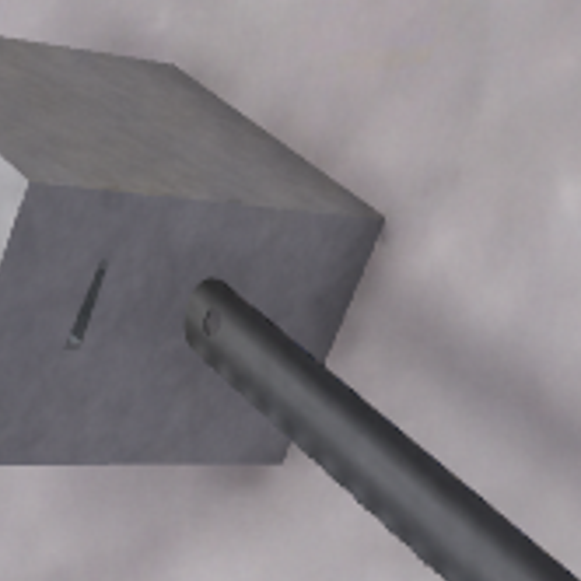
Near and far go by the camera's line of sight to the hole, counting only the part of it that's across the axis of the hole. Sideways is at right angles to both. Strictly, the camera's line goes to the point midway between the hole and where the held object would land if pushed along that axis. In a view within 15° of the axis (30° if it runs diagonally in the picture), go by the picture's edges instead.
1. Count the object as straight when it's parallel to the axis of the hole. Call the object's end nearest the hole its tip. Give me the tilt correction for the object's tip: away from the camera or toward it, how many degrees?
Toward the camera, 8°

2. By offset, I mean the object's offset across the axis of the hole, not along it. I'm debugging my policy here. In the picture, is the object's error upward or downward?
Upward
